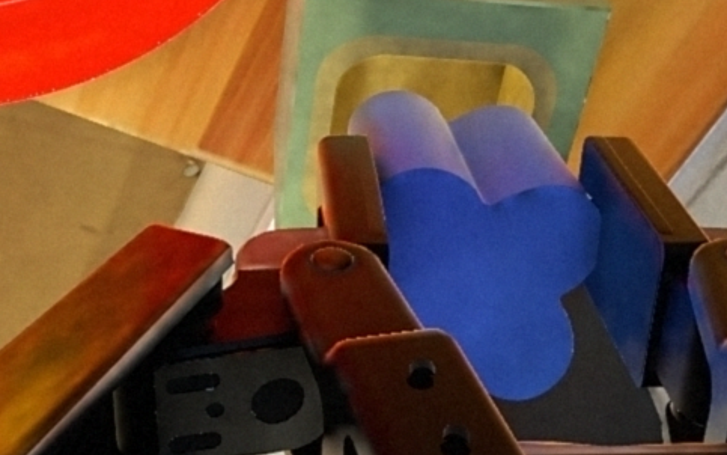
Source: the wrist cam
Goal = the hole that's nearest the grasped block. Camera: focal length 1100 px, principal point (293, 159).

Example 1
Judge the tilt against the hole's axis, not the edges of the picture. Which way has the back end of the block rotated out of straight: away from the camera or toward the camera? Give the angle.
Toward the camera, 14°
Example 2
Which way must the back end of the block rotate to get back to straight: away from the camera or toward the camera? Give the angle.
Away from the camera, 14°
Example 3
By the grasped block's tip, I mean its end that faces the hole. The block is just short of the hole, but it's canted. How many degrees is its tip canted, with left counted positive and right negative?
+3°
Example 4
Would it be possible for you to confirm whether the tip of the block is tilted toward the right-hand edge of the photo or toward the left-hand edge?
It is tilted toward the left-hand edge.
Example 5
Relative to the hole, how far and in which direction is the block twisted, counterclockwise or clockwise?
It's twisted 4° clockwise.
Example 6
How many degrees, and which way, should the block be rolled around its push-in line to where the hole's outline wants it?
4° counterclockwise.
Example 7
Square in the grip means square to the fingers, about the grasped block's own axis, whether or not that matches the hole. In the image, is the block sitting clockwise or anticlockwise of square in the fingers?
clockwise
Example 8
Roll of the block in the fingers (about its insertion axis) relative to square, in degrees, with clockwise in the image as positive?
9°
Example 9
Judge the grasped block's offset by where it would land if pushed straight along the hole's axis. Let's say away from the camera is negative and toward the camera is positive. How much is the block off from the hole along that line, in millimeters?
-2.3 mm
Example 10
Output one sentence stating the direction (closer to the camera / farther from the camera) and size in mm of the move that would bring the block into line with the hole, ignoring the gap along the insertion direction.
Move it 2.3 mm closer to the camera.
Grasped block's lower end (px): (434, 190)
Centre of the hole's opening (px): (426, 144)
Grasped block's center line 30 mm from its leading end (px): (461, 261)
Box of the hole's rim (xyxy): [317, 50, 544, 229]
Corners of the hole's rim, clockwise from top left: (340, 50), (544, 66), (502, 229), (317, 216)
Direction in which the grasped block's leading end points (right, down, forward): [-0.02, -0.34, 0.94]
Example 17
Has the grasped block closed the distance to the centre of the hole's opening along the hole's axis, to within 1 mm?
No
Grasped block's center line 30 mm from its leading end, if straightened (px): (457, 301)
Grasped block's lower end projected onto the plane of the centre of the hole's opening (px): (427, 154)
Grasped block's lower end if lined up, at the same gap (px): (433, 180)
